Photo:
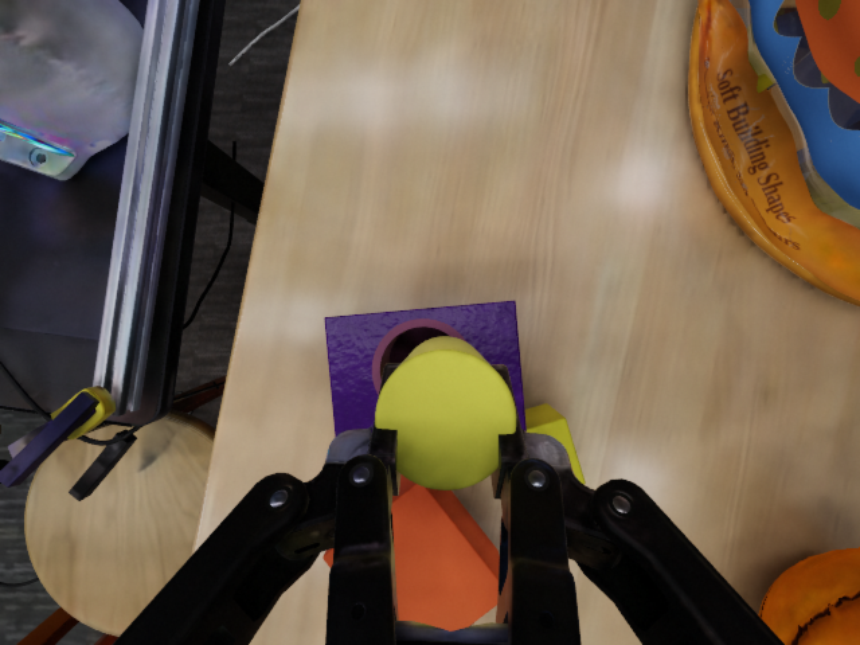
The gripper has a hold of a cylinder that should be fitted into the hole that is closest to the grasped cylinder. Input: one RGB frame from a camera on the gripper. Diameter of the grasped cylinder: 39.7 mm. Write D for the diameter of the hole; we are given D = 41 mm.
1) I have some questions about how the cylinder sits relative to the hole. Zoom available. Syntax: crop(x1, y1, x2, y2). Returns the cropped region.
crop(320, 260, 570, 510)
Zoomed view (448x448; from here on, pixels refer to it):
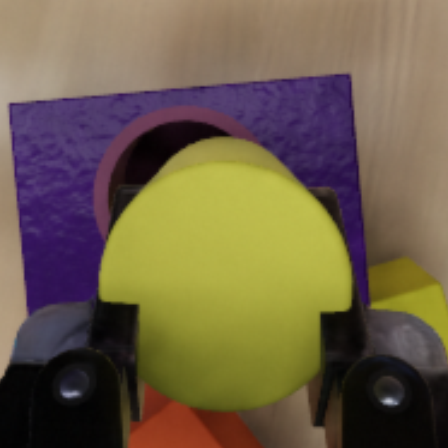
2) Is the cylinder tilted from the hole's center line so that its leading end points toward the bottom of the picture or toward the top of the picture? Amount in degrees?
0°
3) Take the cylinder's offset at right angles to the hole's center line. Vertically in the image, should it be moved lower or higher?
Higher
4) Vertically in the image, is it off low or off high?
Low
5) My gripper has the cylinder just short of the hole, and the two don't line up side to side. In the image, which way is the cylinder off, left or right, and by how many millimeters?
Right, 10 mm
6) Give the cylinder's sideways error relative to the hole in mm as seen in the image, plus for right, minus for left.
+10 mm
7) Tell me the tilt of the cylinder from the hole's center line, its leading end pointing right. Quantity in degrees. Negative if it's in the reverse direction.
1
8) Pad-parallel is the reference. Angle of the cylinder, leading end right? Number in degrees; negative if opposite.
1
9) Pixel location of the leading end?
[224, 212]
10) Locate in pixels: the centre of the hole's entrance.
[185, 198]
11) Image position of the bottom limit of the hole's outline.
[185, 275]
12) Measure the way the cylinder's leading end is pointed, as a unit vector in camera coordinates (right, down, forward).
[0.03, -0.01, 1.00]
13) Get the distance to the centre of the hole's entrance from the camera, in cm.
18.8 cm
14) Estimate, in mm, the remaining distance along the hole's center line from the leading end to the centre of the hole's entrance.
Unclear when looking along the axis: about 0 to 3 mm. A side view would settle it.
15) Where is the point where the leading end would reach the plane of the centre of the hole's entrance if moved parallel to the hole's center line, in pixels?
[224, 212]
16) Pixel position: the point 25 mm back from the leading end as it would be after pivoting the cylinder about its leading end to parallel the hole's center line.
[226, 229]
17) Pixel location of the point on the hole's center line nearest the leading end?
[185, 198]
